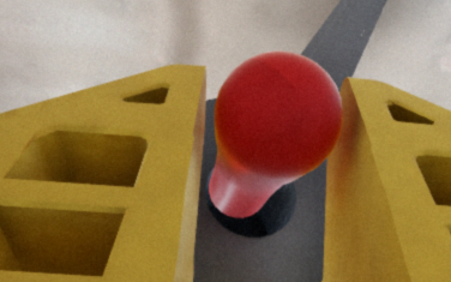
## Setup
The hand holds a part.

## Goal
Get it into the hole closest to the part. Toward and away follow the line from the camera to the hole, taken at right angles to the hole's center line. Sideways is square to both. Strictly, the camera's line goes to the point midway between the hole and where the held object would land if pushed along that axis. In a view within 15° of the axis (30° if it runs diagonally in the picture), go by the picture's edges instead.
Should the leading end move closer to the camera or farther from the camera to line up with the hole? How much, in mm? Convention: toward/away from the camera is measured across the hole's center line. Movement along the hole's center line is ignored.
3.3 mm farther

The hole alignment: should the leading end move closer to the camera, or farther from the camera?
Farther

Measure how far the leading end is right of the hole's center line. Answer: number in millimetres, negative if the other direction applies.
-2.5

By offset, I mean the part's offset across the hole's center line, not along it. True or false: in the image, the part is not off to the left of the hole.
False

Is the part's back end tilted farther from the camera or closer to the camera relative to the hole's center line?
Closer

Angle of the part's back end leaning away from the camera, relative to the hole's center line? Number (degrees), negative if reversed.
-8
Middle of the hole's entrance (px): [251, 193]
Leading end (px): [237, 189]
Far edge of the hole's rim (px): [267, 156]
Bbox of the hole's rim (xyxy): [205, 151, 296, 237]
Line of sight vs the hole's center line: 27°
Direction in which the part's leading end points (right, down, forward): [-0.17, 0.36, 0.92]
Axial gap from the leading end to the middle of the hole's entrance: 5.5 mm
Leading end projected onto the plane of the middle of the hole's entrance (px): [232, 202]
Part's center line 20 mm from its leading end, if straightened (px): [261, 133]
